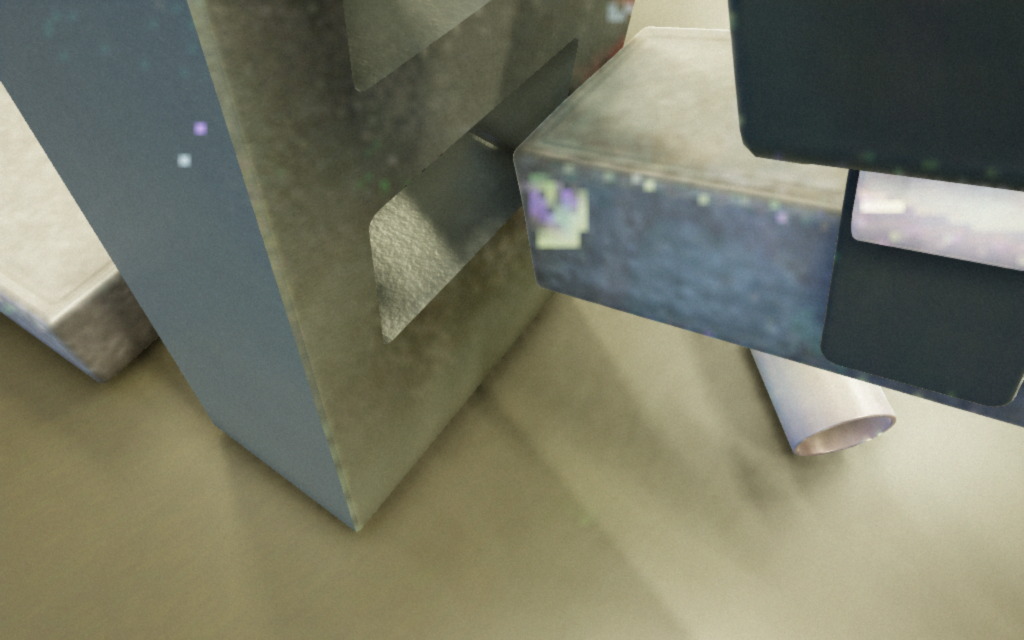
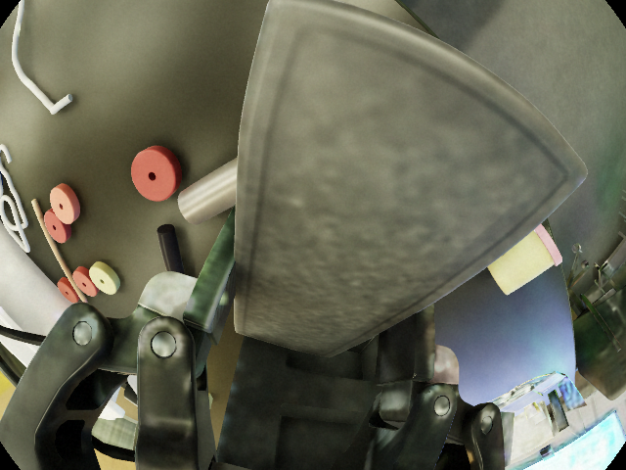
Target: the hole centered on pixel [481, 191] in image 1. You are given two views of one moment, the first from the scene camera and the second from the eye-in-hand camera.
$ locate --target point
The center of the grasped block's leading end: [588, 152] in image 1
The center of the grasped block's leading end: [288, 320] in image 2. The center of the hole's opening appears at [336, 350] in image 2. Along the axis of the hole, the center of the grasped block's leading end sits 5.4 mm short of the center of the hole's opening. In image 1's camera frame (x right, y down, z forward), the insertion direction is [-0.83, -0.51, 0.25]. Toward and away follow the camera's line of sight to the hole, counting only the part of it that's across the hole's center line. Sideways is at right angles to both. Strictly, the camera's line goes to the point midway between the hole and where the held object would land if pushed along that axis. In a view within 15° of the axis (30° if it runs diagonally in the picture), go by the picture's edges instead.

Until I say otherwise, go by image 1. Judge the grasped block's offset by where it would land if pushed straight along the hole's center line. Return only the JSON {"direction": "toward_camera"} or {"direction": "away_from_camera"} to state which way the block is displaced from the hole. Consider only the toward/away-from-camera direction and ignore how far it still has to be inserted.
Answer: {"direction": "away_from_camera"}

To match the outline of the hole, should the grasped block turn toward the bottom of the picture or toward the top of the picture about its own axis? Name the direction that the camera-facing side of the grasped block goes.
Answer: down

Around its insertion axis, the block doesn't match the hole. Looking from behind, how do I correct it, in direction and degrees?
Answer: Counter-clockwise by 2°

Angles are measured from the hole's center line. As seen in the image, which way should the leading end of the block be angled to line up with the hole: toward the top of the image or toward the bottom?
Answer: top

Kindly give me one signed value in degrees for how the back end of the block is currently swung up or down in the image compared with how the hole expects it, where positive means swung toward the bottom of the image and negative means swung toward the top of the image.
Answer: -15°

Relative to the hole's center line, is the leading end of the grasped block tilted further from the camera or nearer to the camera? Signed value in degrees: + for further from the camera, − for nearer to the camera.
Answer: +14

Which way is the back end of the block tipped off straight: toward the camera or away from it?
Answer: The back end is tipped toward the camera.

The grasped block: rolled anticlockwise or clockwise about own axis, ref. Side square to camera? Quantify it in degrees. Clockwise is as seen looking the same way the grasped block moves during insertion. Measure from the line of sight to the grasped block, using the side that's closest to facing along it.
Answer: anticlockwise, 34°
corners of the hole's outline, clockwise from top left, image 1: [367, 219], [580, 31], [553, 173], [383, 350]
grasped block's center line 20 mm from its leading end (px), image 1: [687, 168]
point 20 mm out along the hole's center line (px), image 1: [586, 250]
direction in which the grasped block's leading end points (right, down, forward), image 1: [-0.82, -0.27, 0.51]
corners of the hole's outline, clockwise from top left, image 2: [291, 317], [375, 335], [382, 382], [285, 367]
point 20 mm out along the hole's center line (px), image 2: [352, 330]
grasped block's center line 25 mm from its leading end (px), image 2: [299, 304]
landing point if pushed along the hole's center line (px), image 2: [286, 326]
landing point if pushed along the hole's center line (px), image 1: [564, 139]
